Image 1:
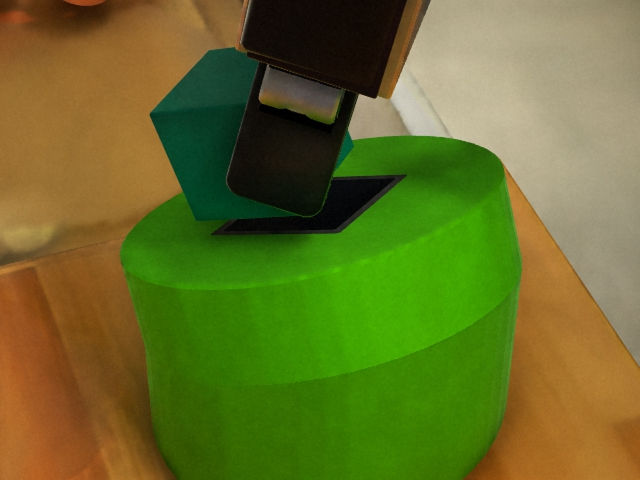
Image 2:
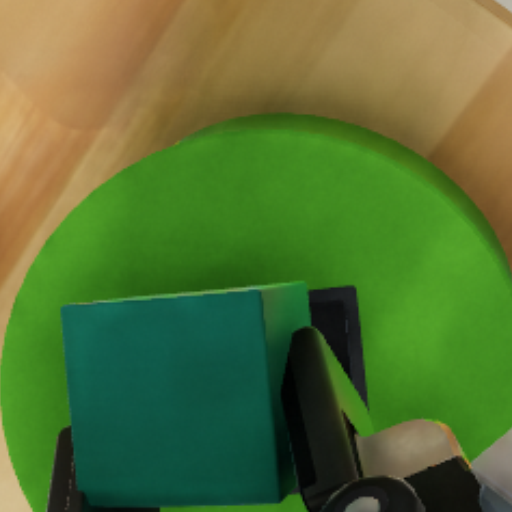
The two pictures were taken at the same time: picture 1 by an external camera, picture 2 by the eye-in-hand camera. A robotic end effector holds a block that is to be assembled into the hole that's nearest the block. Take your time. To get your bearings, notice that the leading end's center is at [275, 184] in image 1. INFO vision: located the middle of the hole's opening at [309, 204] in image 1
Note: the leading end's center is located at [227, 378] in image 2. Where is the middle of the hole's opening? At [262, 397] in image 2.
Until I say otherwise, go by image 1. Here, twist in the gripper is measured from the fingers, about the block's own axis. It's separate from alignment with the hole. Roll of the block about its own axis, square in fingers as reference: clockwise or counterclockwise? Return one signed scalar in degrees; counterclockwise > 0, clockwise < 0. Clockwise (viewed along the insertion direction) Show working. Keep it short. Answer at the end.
Across its leading end, its midline runs from [224, 188] to [329, 180]
Square in the fingers, that would run from [217, 198] to [335, 170]
So it's rolled about 18° clockwise
Answer: -18
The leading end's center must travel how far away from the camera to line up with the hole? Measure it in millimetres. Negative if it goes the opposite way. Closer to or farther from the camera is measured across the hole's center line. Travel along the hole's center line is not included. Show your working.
Leading end at [275, 184], hole at [309, 204]
Gap along the axis ≈ 7.1 mm
Pushed straight in, it lands at [282, 212]
Its miss has a component of 1.5 px closer to the camera
Scale that way ≈ 1.38 px/mm
Offset = 1.5 / 1.38 = 1.1 mm
Answer: +1.1
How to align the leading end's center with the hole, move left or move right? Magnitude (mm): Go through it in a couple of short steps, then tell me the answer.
Leading end at [275, 184], hole at [309, 204]
Gap along the axis ≈ 7.1 mm
Pushed straight in, it lands at [282, 212]
Its miss has a component of 28.3 px left
Scale that way ≈ 4.32 px/mm
Offset = 28.3 / 4.32 = 6.6 mm
Answer: right, 6.6 mm
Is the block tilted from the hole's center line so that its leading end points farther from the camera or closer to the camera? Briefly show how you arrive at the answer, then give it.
Leading end at [275, 184]
20 mm back along its center line: [245, 109]
If it were straight, that would be at [255, 102]
The difference has a component of 3.2 px closer to the camera
At about 1.16 px/mm, that's 3.2 / 1.16 = 2.8 mm
Its back end leans asin(2.8 / 20) = 8° that way, so its leading end points farther from the camera
Answer: farther
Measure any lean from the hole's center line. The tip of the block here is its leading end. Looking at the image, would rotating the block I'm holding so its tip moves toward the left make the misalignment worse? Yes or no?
No
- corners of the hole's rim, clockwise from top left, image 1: [222, 231], [286, 181], [396, 178], [335, 229]
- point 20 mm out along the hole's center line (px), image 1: [290, 123]
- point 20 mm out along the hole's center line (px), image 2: [253, 418]
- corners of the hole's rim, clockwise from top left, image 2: [163, 317], [344, 299], [361, 474], [180, 490]
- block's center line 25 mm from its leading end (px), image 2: [175, 400]
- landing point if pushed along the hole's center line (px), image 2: [231, 372]
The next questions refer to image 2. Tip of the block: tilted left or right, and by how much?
Right by 11°
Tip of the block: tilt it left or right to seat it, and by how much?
Left by 11°
